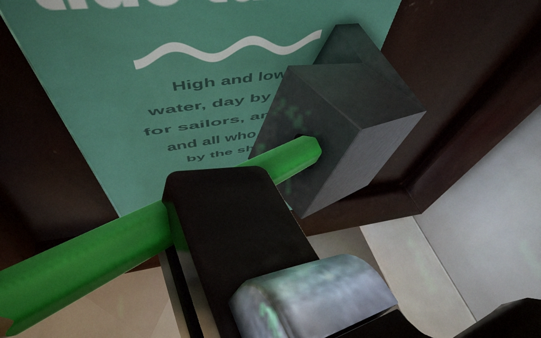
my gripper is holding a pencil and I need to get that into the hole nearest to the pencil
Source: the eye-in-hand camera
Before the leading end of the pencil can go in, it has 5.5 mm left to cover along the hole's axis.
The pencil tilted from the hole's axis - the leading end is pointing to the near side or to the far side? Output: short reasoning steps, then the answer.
If it were straight, the pencil would be seen about 41° from end-on
It's seen about 37° from end-on
Its tail end leans 41 - 37 = 4° to the near side, so its leading end points to the far side
Answer: far side

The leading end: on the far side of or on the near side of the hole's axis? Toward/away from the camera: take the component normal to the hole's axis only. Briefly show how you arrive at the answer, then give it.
Leading end at (309, 148), hole at (304, 151)
Gap along the axis ≈ 5.5 mm
Pushed straight in, it lands at (320, 145)
Its miss has a component of 17.5 px to the near side
Scale that way ≈ 2.42 px/mm
Offset = 17.5 / 2.42 = 7.2 mm
Answer: near side

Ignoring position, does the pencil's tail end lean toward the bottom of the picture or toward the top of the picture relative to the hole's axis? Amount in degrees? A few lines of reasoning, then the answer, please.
Leading end at (309, 148)
50 mm back along its center line: (169, 220)
If it were straight, that would be at (151, 196)
The difference has a component of 27.5 px toward the bottom of the picture
At about 5.09 px/mm, that's 27.5 / 5.09 = 5.4 mm
Its tail end leans asin(5.4 / 50) = 6° that way, so its leading end points toward the top of the picture
Answer: down, 6 degrees
